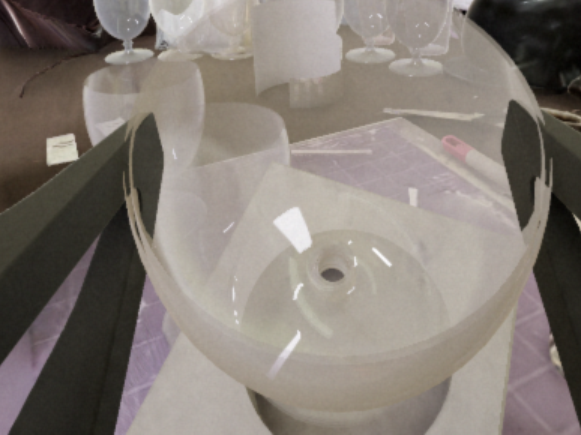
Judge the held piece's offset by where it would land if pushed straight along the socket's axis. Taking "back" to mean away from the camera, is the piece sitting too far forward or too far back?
too far back
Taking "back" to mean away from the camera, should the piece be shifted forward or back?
forward
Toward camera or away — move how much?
7 mm toward the camera.
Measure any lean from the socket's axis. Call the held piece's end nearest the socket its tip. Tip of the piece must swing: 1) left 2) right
2
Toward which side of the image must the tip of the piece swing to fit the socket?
Right
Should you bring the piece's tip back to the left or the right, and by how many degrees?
The right, 3°
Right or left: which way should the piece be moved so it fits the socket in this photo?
right
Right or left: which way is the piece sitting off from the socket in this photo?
left
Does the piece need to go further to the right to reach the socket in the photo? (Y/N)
Y
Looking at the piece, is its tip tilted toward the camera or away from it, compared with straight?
away
